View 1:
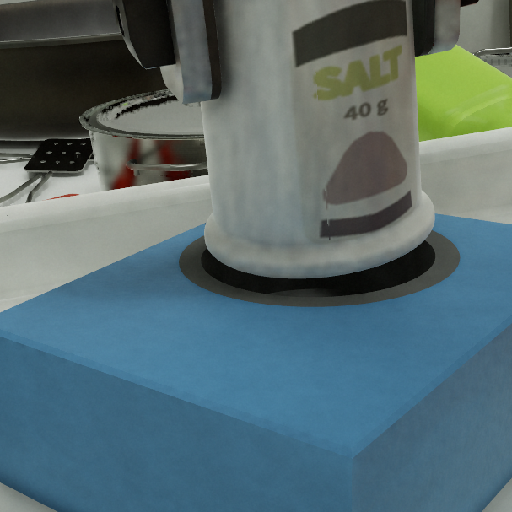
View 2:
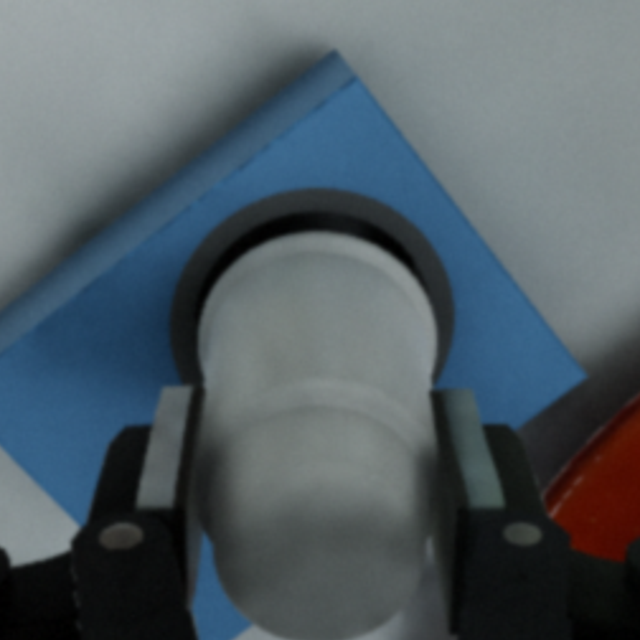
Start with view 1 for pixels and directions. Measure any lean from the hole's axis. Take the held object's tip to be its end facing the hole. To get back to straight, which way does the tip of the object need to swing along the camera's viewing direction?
Toward the camera
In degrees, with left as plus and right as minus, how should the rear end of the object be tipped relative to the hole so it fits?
-4°
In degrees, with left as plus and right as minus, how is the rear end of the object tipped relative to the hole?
+4°
